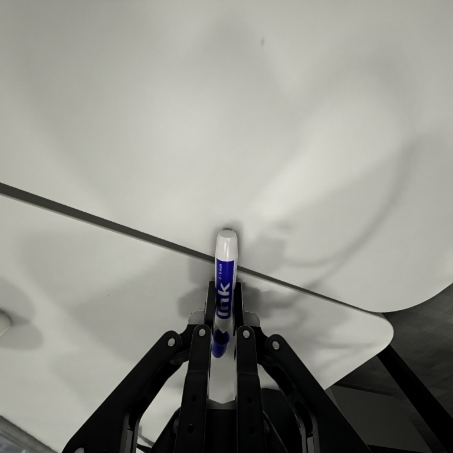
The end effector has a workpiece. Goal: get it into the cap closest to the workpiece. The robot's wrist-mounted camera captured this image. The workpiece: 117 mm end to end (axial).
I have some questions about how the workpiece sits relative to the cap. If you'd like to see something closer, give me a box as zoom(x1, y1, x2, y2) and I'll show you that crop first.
zoom(160, 290, 260, 390)
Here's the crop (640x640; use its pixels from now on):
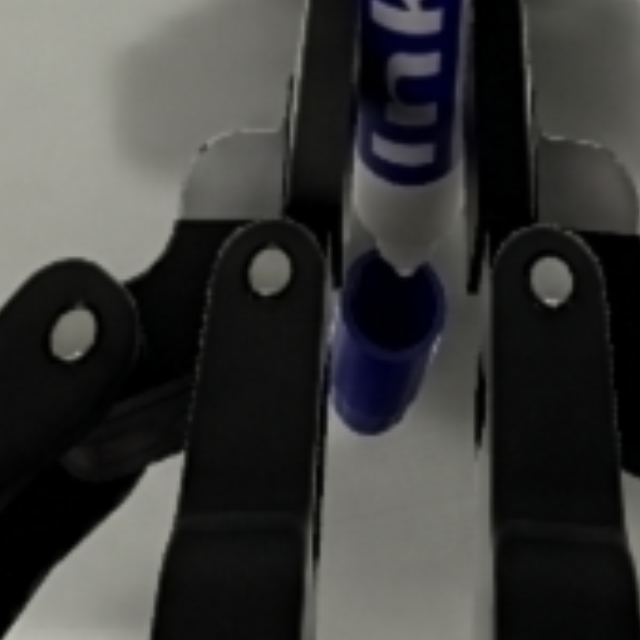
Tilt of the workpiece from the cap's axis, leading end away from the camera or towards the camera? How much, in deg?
3° away
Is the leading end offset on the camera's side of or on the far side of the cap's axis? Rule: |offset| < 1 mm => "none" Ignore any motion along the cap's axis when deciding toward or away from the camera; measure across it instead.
none
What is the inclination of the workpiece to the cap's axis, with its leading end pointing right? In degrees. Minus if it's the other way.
8
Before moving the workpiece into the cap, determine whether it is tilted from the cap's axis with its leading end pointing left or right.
right
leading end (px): (405, 263)
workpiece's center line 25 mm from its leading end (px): (409, 163)
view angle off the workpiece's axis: 31°
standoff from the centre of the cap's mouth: 10.5 mm
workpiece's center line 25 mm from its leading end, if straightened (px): (433, 164)
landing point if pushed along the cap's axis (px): (394, 301)
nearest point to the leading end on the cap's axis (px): (403, 262)
